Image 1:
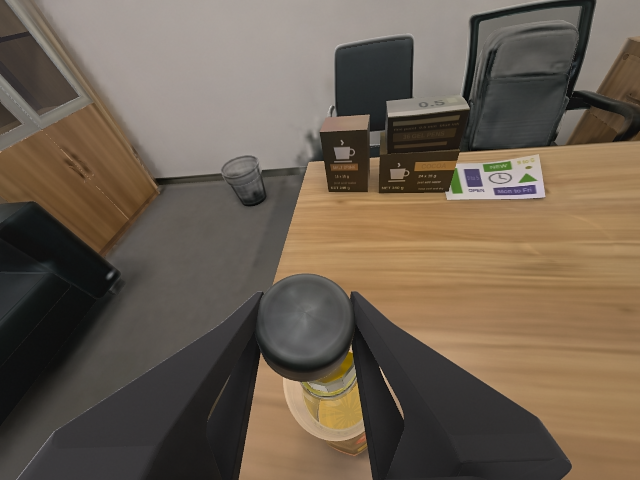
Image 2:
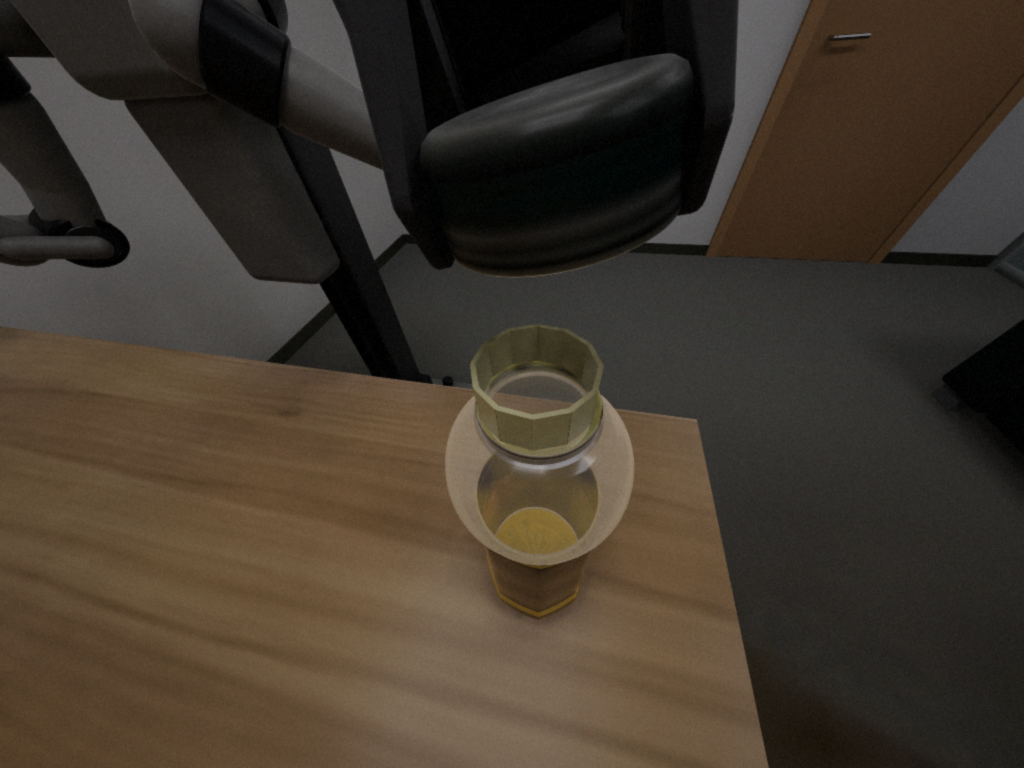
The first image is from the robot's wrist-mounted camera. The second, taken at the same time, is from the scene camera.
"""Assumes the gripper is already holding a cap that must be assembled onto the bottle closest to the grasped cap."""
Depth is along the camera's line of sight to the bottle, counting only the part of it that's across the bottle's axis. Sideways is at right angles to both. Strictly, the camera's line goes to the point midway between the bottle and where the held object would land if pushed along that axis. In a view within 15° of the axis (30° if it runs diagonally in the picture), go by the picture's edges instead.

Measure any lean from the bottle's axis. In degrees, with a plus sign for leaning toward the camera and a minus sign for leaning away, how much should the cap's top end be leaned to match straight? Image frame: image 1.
-5°

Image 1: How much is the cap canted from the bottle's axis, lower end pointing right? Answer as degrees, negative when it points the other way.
-9

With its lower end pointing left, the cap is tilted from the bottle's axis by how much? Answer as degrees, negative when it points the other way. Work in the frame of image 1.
9

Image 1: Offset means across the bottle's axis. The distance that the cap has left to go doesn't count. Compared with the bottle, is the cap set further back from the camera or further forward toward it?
Further forward

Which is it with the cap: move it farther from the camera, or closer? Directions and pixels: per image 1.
Move it farther from the camera, 1.2 mm.

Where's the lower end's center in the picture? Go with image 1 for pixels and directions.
(305,330)

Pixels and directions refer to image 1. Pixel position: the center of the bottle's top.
(324,350)

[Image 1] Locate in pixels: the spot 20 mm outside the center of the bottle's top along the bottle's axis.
(319,336)

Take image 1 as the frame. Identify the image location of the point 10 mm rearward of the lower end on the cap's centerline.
(305,321)

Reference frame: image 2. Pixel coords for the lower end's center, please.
(557,220)

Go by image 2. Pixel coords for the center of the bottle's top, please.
(535,364)

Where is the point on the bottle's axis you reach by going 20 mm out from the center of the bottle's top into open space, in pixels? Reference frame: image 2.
(535,300)

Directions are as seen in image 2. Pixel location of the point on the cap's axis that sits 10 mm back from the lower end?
(549,158)

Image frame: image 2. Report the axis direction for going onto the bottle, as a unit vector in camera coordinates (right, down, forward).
[0.06, 0.67, 0.74]

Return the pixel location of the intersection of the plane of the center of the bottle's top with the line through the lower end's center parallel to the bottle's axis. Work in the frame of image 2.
(550,357)

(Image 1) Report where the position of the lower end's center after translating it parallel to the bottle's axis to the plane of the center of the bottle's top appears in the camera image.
(317,356)

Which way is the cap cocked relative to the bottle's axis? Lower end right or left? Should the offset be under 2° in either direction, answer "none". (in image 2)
Right

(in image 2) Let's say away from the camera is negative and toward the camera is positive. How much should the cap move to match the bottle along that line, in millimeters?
+3.0 mm
